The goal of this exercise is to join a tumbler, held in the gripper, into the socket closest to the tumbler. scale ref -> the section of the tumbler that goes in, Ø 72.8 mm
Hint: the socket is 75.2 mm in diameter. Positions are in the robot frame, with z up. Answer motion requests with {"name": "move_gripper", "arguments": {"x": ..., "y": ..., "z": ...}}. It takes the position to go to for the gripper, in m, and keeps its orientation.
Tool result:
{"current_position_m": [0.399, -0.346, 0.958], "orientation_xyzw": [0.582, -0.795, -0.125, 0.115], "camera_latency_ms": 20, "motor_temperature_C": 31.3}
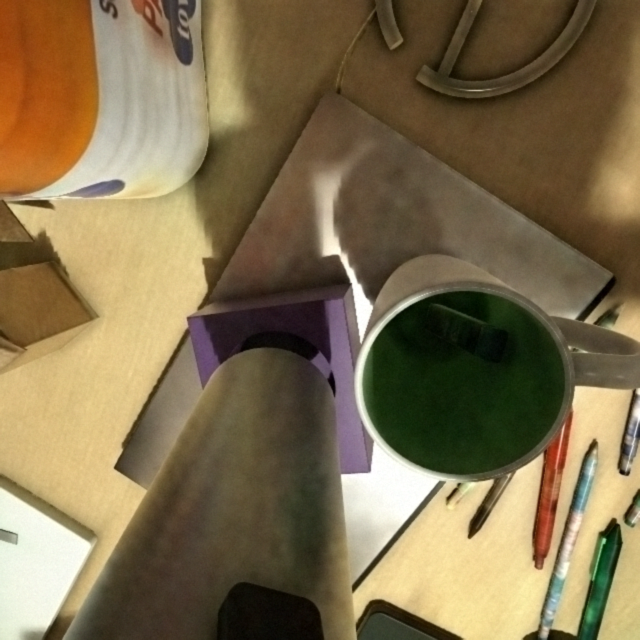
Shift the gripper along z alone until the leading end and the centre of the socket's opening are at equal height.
{"name": "move_gripper", "arguments": {"x": 0.399, "y": -0.346, "z": 0.911}}
